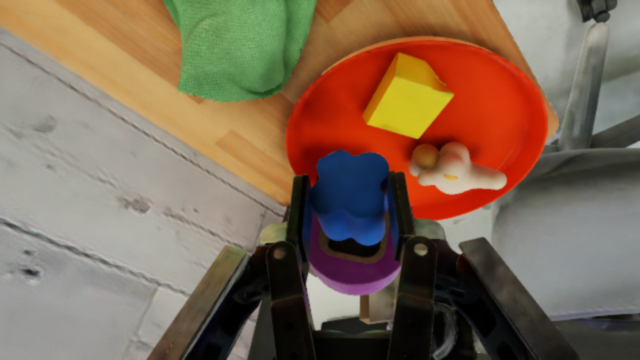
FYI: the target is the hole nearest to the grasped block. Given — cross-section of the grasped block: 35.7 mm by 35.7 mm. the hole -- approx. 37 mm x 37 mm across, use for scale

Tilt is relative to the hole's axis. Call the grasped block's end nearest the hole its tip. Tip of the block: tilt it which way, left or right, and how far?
4° to the left
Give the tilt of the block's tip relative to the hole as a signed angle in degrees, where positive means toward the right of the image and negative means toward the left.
+4°
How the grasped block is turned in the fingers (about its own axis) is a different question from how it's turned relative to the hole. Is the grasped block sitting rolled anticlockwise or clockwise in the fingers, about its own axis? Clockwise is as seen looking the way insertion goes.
Clockwise
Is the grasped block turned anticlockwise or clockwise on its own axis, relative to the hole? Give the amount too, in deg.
1 deg anticlockwise
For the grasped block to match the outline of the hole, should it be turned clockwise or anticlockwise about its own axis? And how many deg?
1 deg clockwise
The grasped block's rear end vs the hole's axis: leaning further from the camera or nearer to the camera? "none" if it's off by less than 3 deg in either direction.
none
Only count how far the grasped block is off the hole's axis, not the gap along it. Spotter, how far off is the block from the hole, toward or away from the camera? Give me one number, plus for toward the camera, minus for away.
+3.6 mm
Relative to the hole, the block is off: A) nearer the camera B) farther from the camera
A
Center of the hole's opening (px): [354, 227]
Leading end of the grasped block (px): [355, 213]
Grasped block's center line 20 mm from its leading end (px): [352, 199]
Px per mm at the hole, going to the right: 1.5
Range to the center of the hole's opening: 22.7 cm
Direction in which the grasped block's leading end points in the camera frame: [0.18, 0.48, 0.86]
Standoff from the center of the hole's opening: 32.5 mm
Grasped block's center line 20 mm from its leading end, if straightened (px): [355, 199]
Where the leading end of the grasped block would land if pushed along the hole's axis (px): [356, 232]
